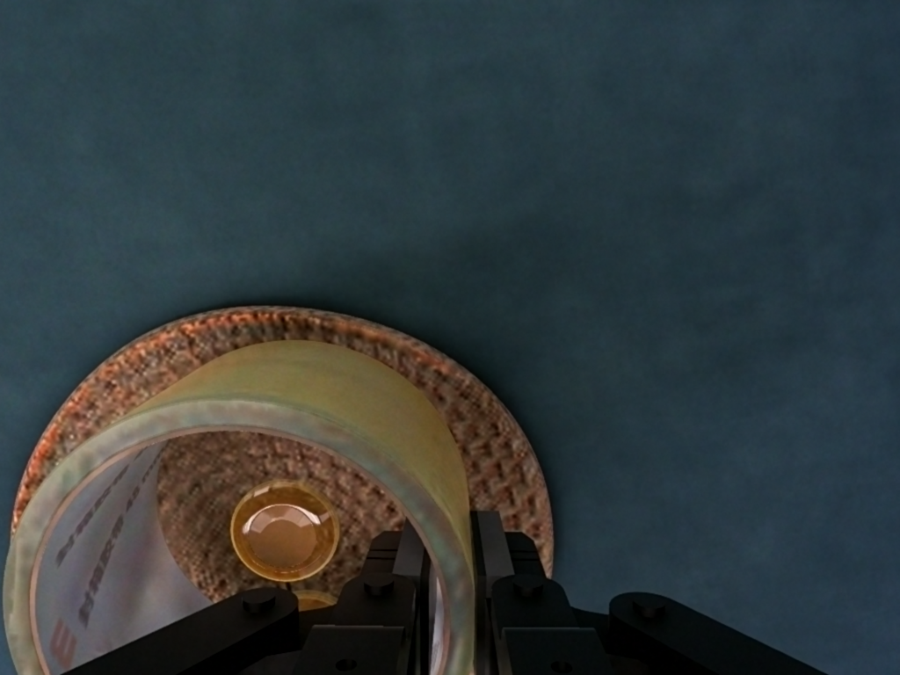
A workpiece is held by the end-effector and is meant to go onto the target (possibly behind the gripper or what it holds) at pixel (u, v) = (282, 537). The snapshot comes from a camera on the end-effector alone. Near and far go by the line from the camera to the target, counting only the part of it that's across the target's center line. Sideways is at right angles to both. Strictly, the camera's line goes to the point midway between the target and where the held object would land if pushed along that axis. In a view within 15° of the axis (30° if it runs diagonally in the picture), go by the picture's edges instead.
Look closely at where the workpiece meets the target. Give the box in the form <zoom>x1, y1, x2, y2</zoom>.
<zoom>110, 215, 570, 675</zoom>
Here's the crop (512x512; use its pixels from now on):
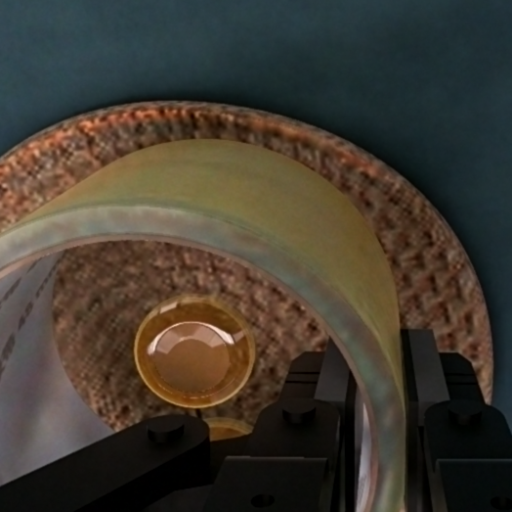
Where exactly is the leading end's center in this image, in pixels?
(213, 321)
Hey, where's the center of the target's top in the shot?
(191, 358)
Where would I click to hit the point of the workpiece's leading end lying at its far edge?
(142, 471)
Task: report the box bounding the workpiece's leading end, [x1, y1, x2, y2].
[26, 139, 397, 486]
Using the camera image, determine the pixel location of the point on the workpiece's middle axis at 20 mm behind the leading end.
(192, 362)
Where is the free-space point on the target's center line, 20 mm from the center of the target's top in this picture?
(171, 401)
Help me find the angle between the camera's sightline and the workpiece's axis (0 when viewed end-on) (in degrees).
28
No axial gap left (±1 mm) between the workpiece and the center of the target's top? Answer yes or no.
No
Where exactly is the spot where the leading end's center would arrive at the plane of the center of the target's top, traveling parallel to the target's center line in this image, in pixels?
(216, 313)
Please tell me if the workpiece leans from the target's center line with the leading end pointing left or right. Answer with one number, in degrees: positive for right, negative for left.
1
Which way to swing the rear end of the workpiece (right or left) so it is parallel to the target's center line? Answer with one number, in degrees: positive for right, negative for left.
1
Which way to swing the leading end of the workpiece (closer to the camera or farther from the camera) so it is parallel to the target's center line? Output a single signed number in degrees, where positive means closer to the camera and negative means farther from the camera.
-1
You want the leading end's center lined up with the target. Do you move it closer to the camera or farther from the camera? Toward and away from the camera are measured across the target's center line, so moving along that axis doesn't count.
Farther
